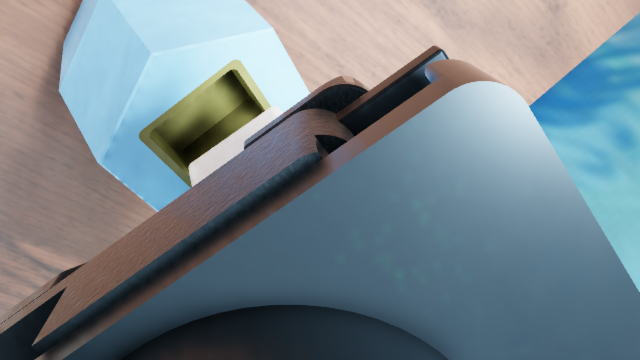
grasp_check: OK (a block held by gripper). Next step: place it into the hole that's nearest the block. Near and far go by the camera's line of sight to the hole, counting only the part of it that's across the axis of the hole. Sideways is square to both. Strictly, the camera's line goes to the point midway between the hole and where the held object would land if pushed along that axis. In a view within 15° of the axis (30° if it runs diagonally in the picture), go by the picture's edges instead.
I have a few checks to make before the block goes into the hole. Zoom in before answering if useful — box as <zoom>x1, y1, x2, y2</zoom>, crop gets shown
<zoom>130, 0, 420, 290</zoom>
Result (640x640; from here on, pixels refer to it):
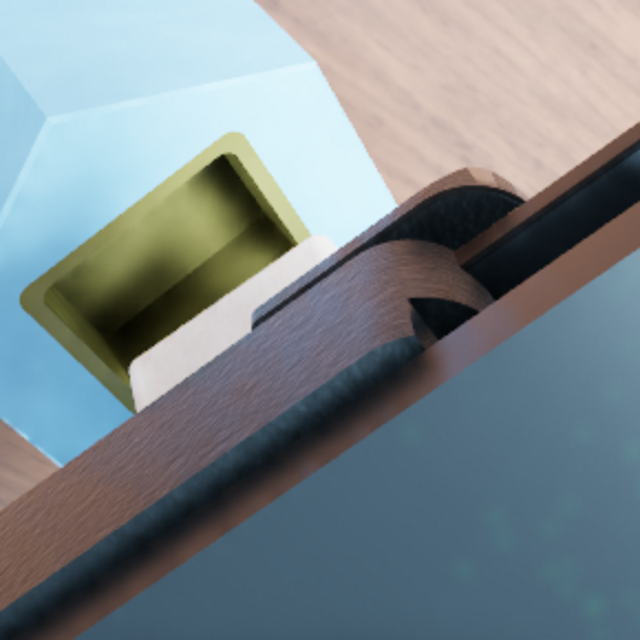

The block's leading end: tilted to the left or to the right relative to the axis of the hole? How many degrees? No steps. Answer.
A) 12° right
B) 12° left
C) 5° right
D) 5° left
A

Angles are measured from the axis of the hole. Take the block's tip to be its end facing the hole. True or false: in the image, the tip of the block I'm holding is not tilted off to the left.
True

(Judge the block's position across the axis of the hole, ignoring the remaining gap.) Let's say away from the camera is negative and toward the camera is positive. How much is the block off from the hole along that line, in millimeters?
-2 mm

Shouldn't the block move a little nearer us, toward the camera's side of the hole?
Yes
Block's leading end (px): (288, 367)
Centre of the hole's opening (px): (190, 288)
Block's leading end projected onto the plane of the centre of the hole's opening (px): (219, 279)

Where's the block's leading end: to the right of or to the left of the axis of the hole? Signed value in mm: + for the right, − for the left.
4

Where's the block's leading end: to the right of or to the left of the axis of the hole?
Right
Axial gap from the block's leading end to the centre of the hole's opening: 20 mm

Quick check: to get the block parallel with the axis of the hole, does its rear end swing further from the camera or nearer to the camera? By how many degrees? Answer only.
Further, 13°

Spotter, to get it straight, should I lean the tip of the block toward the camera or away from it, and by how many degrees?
Toward the camera, 13°
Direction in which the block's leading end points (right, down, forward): [-0.27, -0.61, 0.74]

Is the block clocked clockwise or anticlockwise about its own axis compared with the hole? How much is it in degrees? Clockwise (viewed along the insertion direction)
Anticlockwise, 6°

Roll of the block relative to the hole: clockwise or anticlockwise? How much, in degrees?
Anticlockwise, 6°
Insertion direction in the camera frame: [-0.53, -0.62, 0.58]
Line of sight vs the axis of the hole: 45°
